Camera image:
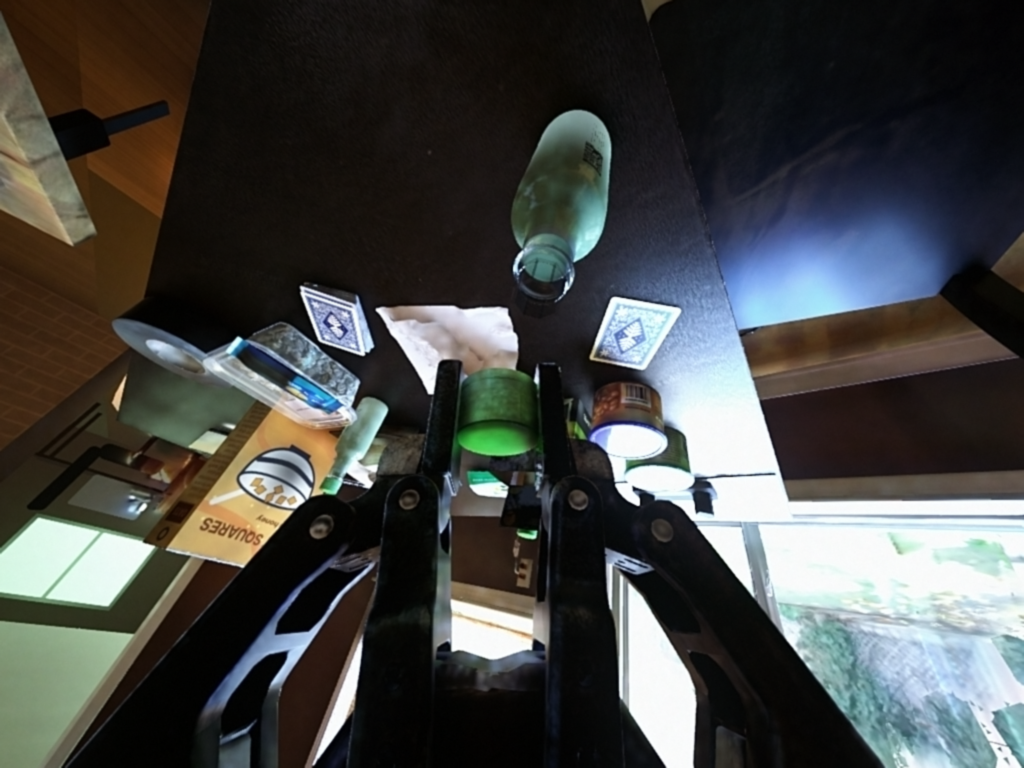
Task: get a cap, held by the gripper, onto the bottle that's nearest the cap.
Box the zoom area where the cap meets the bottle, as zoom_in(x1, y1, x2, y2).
zoom_in(410, 230, 640, 460)
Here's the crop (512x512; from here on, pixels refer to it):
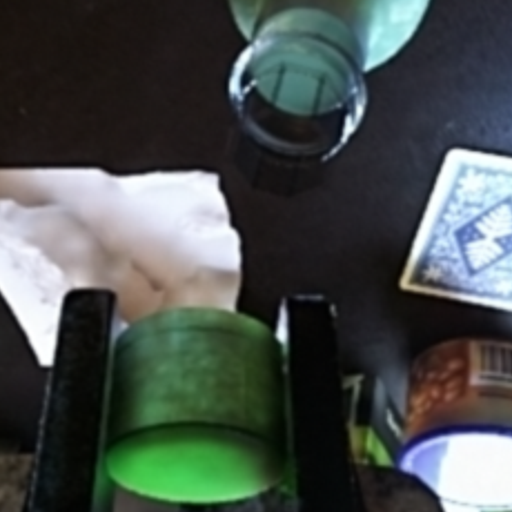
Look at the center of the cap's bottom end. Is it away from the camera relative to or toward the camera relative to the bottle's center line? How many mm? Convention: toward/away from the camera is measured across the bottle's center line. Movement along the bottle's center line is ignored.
away, 7.4 mm
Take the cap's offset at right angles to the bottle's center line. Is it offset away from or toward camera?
Away
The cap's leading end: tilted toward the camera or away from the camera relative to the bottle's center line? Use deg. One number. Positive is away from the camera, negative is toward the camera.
0
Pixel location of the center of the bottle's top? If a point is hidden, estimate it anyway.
(280, 158)
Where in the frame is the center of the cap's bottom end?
(199, 357)
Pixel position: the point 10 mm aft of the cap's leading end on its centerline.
(197, 417)
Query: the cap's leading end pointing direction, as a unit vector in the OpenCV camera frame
[0.01, -0.83, 0.56]
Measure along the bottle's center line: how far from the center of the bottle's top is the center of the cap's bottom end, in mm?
39.7 mm
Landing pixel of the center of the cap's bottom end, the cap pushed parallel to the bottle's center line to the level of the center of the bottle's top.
(249, 183)
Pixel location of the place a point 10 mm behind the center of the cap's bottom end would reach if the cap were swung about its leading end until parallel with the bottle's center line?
(183, 414)
